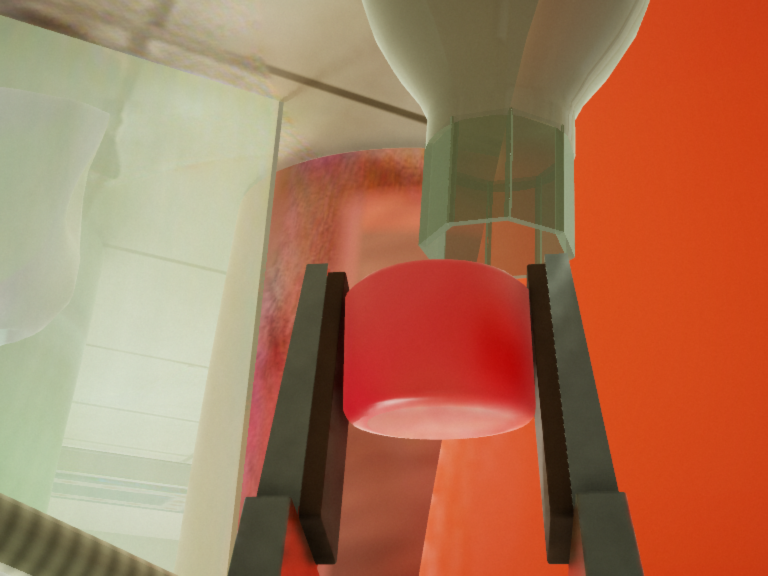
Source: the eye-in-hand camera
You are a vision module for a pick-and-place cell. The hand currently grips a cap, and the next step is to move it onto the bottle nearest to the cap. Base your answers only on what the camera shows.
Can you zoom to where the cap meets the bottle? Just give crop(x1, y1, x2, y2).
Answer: crop(270, 130, 660, 520)
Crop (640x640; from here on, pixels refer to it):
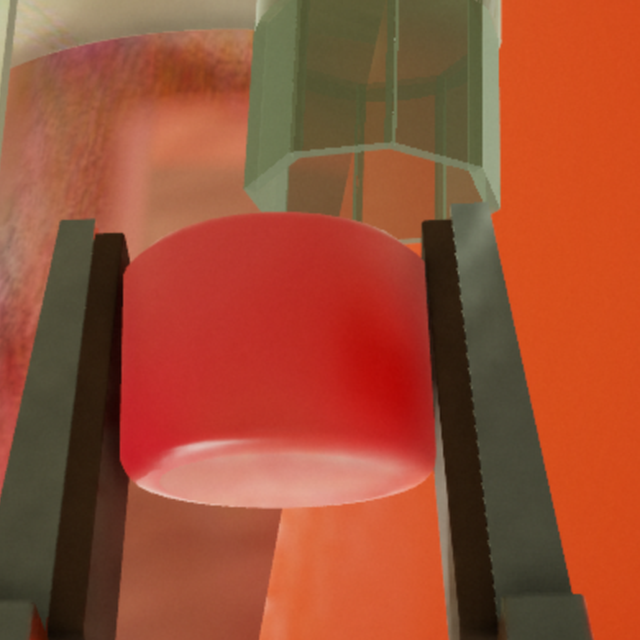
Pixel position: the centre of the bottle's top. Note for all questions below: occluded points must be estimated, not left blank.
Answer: [372, 199]
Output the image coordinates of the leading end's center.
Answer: [274, 264]
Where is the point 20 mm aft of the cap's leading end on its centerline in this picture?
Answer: [278, 453]
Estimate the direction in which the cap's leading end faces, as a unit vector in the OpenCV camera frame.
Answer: [0.01, -0.93, 0.37]
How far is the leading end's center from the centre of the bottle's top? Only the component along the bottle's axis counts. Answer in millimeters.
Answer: 6 mm
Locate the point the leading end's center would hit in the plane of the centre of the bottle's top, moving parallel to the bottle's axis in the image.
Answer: [277, 214]
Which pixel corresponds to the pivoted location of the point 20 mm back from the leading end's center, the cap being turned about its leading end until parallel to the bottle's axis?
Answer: [264, 452]
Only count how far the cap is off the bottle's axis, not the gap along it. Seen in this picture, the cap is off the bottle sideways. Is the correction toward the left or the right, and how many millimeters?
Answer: Toward the right, 10 mm
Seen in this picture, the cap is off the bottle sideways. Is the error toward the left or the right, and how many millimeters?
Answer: Toward the left, 10 mm
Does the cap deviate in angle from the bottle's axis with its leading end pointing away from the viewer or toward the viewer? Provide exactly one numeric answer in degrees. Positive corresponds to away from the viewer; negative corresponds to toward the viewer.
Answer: -0.5
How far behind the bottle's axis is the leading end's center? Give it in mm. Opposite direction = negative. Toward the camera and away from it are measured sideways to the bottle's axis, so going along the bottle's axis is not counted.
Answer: 5
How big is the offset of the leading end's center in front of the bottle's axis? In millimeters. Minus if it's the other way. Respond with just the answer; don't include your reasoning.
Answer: -5
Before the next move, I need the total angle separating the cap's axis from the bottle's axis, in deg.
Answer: 3.9°
